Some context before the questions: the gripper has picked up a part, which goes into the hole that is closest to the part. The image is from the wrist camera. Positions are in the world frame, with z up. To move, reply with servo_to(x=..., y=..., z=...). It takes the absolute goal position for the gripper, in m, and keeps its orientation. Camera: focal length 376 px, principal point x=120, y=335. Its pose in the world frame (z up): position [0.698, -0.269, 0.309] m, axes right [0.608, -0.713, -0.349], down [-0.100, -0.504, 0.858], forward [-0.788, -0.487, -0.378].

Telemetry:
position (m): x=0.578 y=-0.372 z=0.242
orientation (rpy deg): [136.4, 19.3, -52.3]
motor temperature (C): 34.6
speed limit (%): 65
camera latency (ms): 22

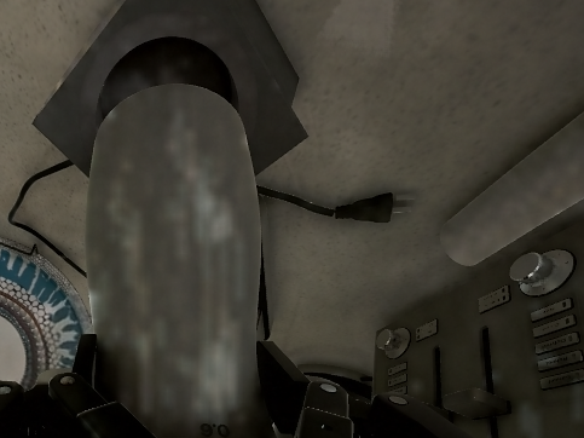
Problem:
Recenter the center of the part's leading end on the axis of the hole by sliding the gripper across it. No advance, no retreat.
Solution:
servo_to(x=0.578, y=-0.371, z=0.242)

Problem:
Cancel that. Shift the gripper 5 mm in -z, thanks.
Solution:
servo_to(x=0.578, y=-0.372, z=0.237)
